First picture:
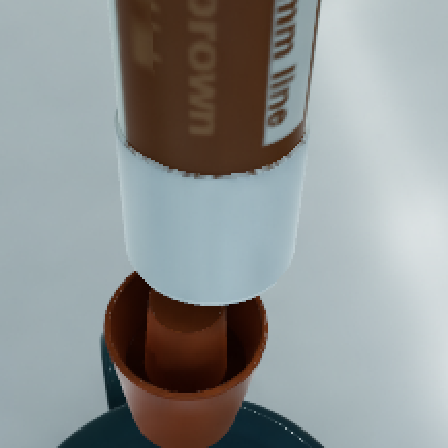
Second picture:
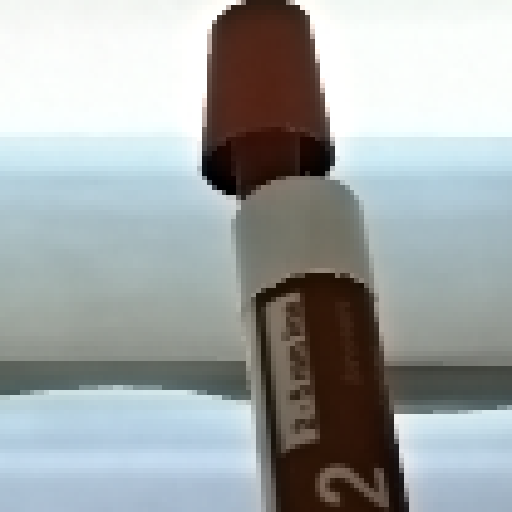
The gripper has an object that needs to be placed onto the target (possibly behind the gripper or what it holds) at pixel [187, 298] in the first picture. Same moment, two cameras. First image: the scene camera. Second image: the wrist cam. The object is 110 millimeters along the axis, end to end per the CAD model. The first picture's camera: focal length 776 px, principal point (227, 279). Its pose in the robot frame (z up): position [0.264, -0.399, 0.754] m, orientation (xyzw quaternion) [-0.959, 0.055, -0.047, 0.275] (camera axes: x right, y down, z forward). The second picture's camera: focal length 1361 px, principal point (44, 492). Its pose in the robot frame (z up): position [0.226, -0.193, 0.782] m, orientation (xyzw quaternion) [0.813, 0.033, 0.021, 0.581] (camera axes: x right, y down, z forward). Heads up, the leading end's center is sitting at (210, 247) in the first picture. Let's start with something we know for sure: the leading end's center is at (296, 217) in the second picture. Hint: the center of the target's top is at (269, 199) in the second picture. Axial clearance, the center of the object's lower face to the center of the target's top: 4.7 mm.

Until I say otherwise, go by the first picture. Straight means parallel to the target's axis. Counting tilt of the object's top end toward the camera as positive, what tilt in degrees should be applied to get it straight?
11°
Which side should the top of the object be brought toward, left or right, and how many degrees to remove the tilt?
Right, 2°
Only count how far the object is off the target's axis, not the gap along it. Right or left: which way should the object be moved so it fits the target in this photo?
left
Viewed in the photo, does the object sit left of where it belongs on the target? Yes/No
No
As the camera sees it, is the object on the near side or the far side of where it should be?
the far side
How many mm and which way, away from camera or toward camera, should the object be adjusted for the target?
4 mm toward the camera.
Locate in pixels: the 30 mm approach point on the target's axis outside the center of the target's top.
(193, 97)
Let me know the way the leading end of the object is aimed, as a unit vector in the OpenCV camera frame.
[-0.03, 0.68, 0.73]
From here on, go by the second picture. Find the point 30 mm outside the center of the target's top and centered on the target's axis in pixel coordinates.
(280, 396)
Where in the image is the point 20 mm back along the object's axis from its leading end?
(312, 335)
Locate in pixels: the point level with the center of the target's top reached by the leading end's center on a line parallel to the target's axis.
(294, 187)
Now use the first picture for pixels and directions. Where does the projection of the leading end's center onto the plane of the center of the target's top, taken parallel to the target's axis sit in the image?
(208, 271)
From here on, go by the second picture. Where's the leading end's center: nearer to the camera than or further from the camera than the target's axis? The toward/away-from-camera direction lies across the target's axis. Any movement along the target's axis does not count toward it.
Nearer
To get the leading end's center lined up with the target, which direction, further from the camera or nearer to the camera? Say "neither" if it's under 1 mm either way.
Further
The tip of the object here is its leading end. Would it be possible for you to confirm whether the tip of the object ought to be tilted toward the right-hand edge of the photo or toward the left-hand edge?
It ought to be tilted toward the right-hand edge.
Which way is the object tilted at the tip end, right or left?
Left
